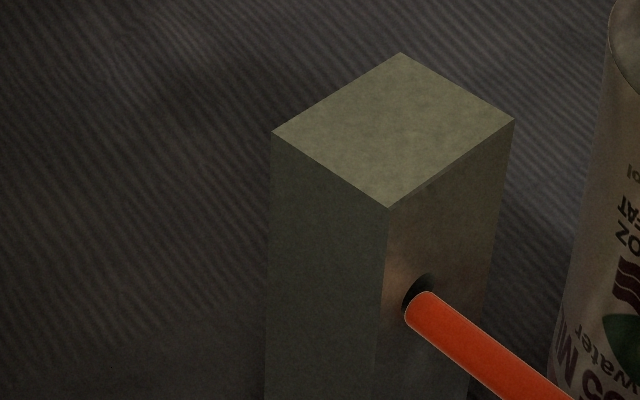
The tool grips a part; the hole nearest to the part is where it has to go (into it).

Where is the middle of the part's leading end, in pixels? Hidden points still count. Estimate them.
[419, 308]
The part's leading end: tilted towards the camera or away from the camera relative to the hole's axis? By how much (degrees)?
Away, 10°
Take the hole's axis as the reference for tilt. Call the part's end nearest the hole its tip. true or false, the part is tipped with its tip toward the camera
false
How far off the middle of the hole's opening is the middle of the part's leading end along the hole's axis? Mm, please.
1.9 mm
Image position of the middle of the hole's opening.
[418, 294]
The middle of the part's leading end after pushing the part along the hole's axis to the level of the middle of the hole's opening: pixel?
[412, 303]
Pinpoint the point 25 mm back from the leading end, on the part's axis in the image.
[507, 375]
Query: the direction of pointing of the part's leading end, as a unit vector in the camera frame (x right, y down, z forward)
[-0.62, -0.46, 0.63]
